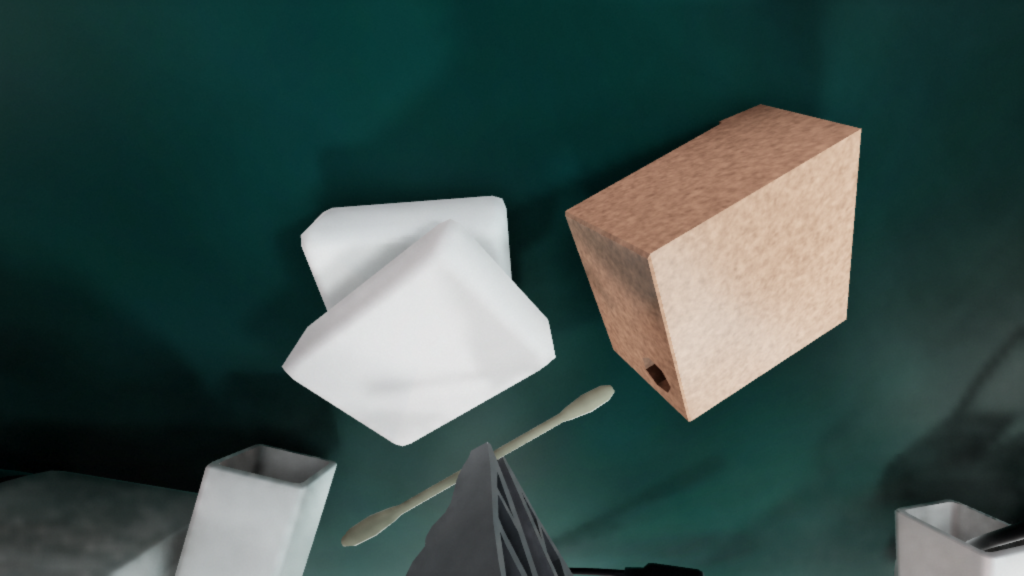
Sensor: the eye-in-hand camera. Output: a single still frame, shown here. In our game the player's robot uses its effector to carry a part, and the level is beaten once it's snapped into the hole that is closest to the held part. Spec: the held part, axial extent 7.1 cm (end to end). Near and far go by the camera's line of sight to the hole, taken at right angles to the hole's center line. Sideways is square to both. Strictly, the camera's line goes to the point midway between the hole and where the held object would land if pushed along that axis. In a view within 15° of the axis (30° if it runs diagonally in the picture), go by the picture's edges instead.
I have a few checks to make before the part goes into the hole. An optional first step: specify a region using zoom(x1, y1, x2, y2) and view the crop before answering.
zoom(460, 330, 700, 570)
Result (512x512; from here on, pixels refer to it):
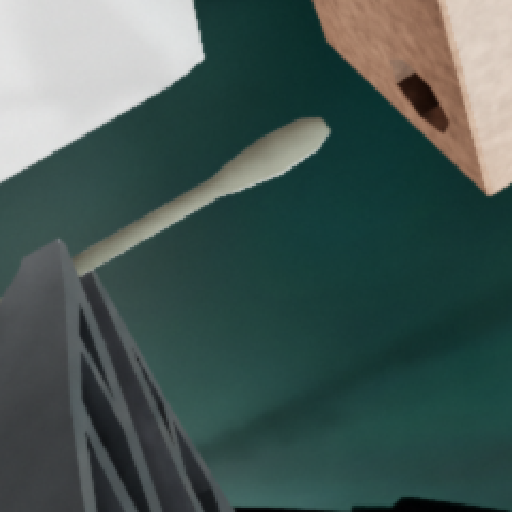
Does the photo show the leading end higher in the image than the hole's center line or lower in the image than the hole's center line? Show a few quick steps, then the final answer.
Leading end at (324, 124), hole at (418, 94)
Gap along the axis ≈ 11.7 mm
Pushed straight in, it lands at (409, 71)
Its miss has a component of 24.4 px up in the image
Scale that way ≈ 9.25 px/mm
Offset = 24.4 / 9.25 = 2.6 mm
=> Higher
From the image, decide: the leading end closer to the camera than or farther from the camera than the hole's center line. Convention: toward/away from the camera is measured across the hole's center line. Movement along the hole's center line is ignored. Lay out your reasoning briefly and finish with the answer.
Leading end at (324, 124), hole at (418, 94)
Gap along the axis ≈ 11.7 mm
Pushed straight in, it lands at (409, 71)
Its miss has a component of 6.6 px closer to the camera
Scale that way ≈ 2.58 px/mm
Offset = 6.6 / 2.58 = 2.6 mm
=> Closer
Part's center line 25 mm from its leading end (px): (131, 235)
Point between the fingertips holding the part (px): (58, 261)
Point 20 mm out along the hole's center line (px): (274, 186)
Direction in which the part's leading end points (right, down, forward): [0.88, -0.47, 0.08]
